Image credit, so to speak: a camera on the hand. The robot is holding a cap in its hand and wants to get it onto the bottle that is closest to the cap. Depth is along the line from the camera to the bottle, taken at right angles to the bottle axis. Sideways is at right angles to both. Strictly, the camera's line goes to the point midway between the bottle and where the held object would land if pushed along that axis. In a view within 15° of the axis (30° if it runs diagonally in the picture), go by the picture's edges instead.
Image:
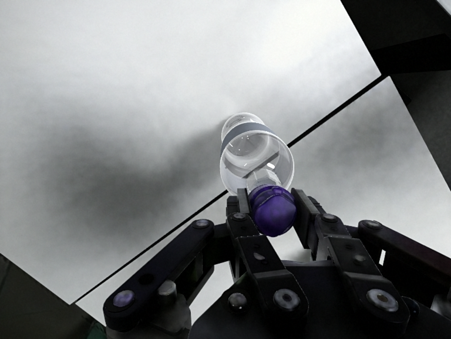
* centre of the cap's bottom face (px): (268, 207)
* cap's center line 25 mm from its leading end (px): (275, 214)
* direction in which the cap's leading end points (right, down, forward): [0.01, 0.00, 1.00]
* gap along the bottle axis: 21.5 mm
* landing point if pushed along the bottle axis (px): (263, 194)
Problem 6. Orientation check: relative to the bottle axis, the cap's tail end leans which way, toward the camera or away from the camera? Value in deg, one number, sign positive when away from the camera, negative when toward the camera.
-18.2
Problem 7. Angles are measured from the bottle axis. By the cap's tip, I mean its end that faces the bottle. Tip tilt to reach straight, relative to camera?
18.2° toward the camera.
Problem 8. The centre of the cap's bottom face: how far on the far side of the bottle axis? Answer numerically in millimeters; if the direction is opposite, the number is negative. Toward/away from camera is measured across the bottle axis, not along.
0.2
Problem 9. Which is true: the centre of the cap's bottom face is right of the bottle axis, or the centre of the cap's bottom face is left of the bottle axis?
left
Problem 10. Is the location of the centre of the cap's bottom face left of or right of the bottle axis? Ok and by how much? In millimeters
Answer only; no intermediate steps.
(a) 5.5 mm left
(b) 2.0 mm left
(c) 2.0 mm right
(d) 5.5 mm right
b
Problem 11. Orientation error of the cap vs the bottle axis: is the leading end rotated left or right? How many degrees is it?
left, 6.3°
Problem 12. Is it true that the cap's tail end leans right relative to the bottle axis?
yes
